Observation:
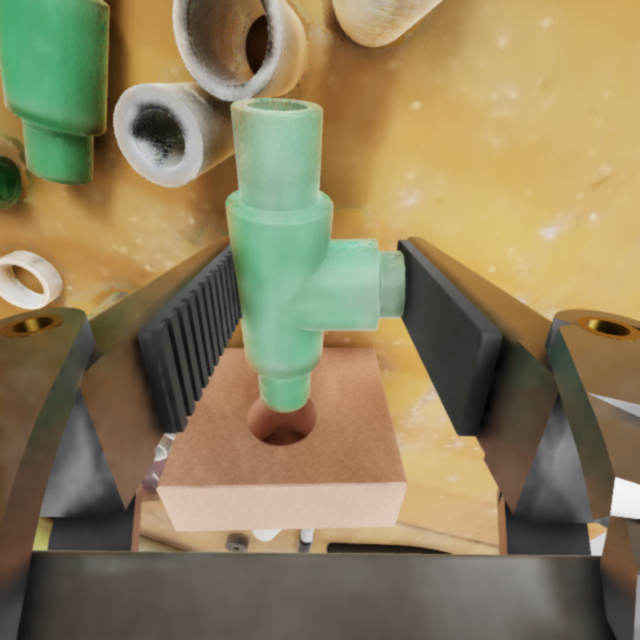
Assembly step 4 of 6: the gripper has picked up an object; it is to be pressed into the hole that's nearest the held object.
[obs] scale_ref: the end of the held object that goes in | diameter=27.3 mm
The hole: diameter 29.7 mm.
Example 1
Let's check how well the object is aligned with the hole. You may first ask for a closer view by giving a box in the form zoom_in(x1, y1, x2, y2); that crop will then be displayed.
zoom_in(100, 210, 470, 580)
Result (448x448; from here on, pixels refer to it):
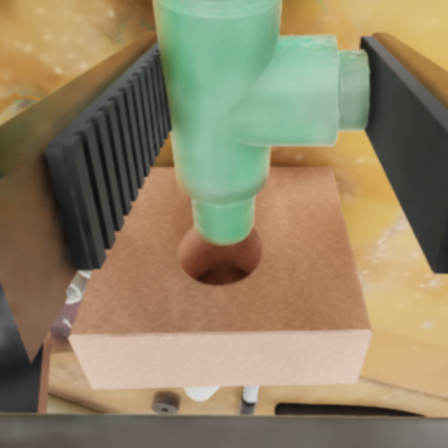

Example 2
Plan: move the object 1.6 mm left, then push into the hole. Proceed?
No. Tilt the object's back end 6° away from the camera, pivoting on its leading end. Then make that move, and push it straight in.

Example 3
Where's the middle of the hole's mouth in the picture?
(220, 248)

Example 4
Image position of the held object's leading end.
(224, 221)

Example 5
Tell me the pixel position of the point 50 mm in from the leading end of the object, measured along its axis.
(219, 100)

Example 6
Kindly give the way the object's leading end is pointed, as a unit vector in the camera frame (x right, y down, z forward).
[-0.04, 0.76, 0.65]

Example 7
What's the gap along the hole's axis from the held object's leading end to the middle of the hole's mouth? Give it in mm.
14.1 mm

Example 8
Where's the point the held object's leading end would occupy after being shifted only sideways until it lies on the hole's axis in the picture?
(219, 221)

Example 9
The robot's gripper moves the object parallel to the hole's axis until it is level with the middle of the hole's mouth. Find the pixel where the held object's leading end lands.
(225, 248)
